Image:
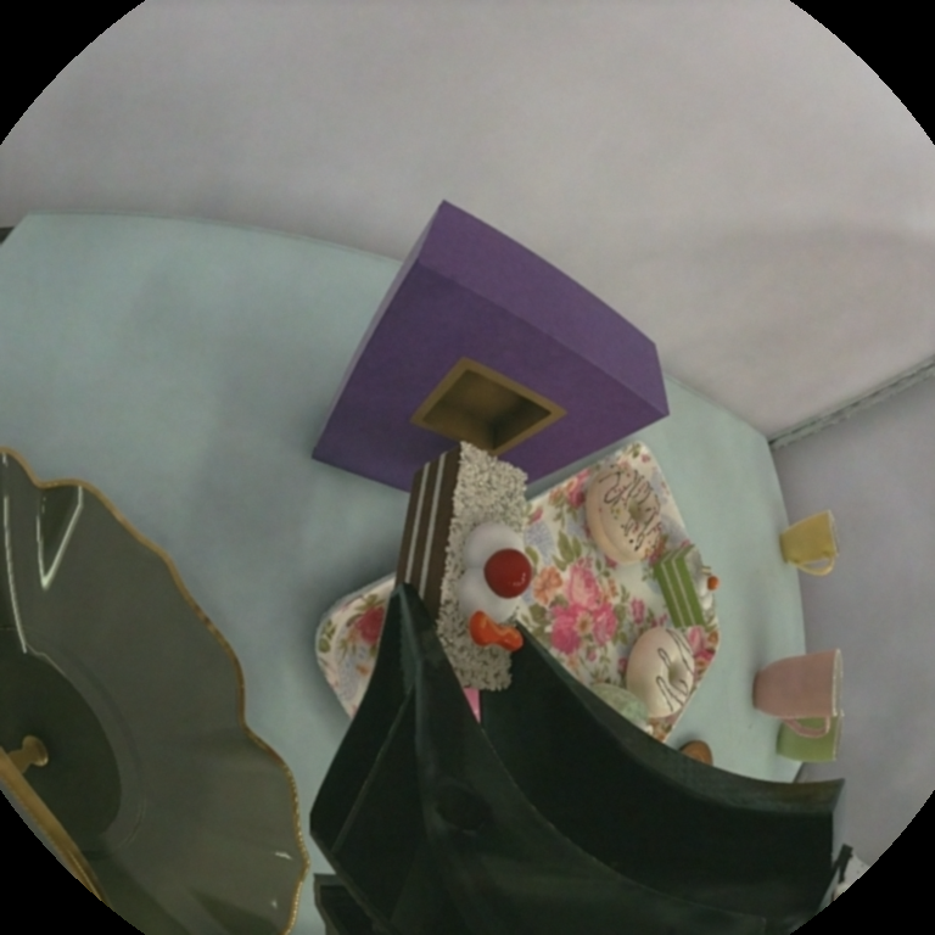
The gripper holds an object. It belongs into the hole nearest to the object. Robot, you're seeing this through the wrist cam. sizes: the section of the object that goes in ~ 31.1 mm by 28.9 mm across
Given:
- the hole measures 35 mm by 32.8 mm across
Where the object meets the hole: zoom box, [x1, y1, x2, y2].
[260, 370, 700, 810]
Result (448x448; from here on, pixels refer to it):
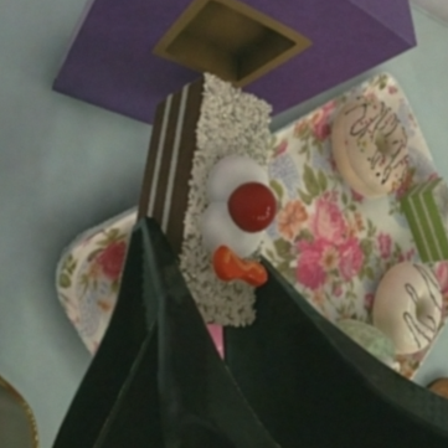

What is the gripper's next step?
Roll the object 7 deg anticlockwise, as seen from its back end. Move the object 2.2 mm to the right and 13.9 mm nearer to the camera. Then push it straight in.

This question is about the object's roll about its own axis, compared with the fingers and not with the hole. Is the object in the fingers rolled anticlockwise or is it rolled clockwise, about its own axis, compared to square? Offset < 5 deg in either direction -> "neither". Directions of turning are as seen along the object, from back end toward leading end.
clockwise

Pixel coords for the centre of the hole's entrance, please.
(226, 46)

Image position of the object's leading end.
(212, 101)

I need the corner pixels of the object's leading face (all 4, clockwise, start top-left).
(154, 100), (206, 68), (273, 102), (217, 126)

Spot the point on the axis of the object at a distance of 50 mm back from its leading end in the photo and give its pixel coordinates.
(196, 248)

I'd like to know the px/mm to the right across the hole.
3.0

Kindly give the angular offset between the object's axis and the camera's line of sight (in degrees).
63 deg

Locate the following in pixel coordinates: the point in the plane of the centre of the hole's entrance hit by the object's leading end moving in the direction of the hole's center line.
(217, 66)

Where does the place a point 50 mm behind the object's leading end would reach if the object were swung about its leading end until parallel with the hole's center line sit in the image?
(191, 247)
